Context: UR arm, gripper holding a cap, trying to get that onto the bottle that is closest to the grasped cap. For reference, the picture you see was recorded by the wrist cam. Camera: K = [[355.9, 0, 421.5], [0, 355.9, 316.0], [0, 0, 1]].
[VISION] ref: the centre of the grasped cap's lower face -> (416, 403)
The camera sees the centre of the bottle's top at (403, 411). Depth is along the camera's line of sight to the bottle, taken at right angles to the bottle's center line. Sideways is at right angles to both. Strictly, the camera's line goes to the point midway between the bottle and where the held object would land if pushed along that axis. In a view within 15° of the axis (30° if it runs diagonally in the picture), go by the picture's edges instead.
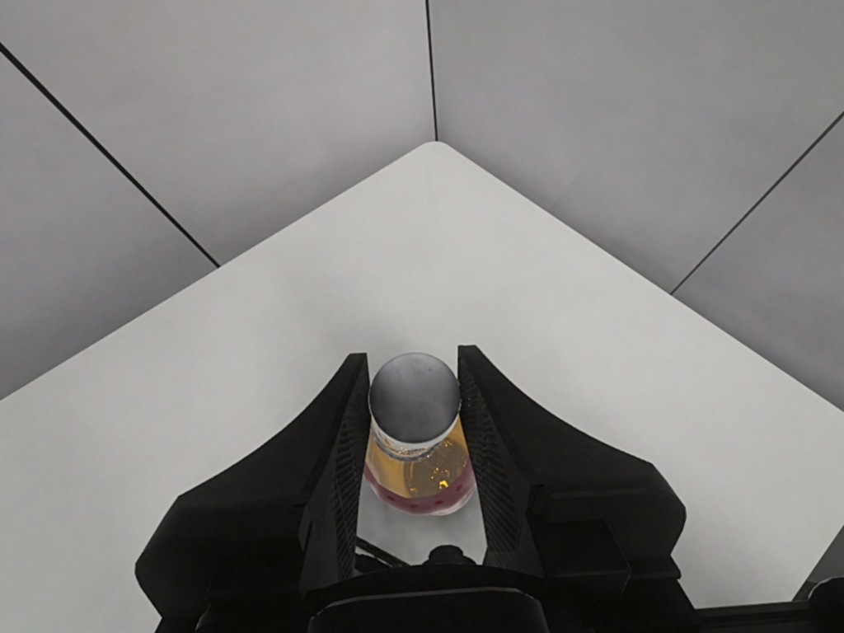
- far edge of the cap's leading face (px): (397, 368)
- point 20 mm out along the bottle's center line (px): (394, 395)
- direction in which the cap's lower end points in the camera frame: [0.03, 0.47, 0.88]
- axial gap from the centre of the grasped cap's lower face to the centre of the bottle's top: 5.2 mm
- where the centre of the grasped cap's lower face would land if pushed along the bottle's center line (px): (417, 407)
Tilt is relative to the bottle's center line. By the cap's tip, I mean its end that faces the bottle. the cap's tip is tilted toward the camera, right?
no
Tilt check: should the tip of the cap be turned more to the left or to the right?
right
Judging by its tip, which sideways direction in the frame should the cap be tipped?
Right
